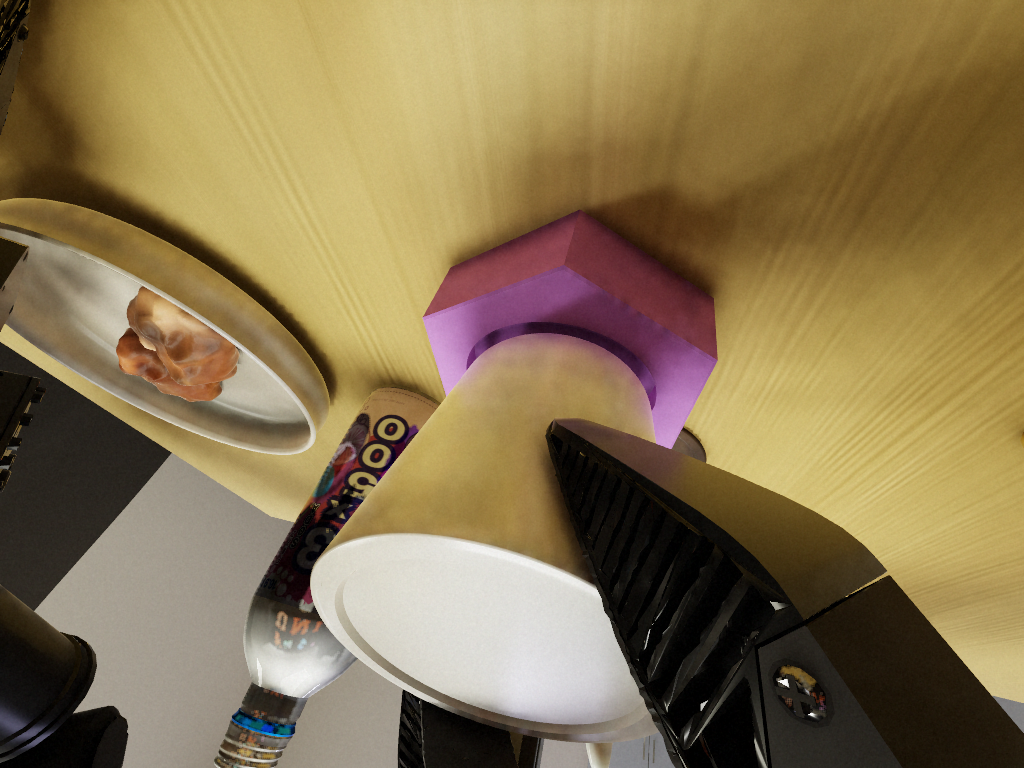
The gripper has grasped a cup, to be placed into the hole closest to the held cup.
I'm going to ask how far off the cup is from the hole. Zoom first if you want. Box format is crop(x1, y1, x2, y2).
crop(330, 238, 860, 768)
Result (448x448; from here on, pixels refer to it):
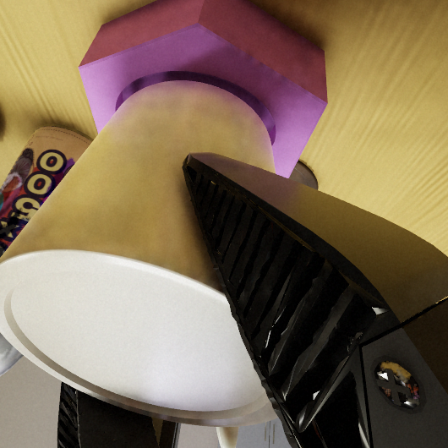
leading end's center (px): [186, 149]
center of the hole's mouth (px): [191, 128]
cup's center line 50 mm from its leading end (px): [165, 232]
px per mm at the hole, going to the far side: 1.2
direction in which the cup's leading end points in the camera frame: [0.23, -0.54, 0.81]
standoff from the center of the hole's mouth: 13.1 mm
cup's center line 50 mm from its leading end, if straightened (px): [162, 252]
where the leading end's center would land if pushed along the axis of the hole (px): [191, 128]
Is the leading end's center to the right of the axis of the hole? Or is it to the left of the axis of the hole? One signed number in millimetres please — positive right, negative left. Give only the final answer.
+0.2
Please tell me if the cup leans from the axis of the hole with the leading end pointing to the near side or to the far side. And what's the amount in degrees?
far side, 19°
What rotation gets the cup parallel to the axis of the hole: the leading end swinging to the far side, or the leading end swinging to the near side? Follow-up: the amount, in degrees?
near side, 19°
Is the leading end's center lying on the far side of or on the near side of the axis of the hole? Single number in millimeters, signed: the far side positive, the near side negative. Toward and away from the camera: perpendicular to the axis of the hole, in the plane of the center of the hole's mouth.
-0.1
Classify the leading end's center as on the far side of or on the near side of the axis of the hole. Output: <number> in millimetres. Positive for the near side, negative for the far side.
+0.1
